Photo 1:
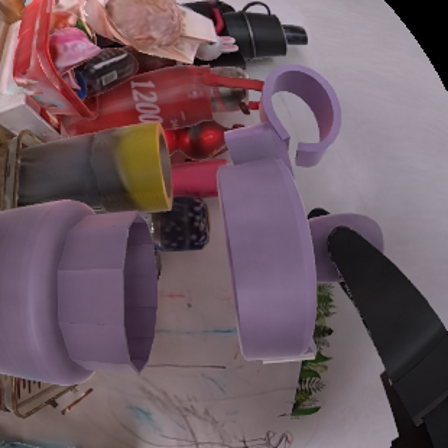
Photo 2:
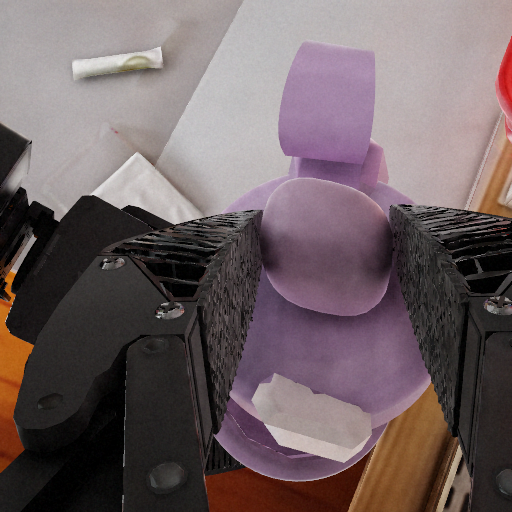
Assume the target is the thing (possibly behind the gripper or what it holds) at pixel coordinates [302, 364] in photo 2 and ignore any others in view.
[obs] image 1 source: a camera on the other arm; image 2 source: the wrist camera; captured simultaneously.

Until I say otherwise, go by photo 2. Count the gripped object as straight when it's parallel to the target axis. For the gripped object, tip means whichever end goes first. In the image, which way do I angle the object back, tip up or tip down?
Tip up
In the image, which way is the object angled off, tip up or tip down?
Tip down
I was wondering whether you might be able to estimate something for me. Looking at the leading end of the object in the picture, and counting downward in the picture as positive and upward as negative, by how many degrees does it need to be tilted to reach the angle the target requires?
-10°
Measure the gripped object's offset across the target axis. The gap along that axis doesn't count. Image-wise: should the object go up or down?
Down
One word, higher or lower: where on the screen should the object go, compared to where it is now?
lower
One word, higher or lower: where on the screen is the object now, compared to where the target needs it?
higher
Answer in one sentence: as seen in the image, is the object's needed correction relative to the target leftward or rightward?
Its needed correction is leftward.
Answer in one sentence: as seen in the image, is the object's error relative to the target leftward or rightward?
Its error is rightward.
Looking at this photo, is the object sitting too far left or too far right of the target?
It's sitting too far right.
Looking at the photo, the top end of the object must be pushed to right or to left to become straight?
right
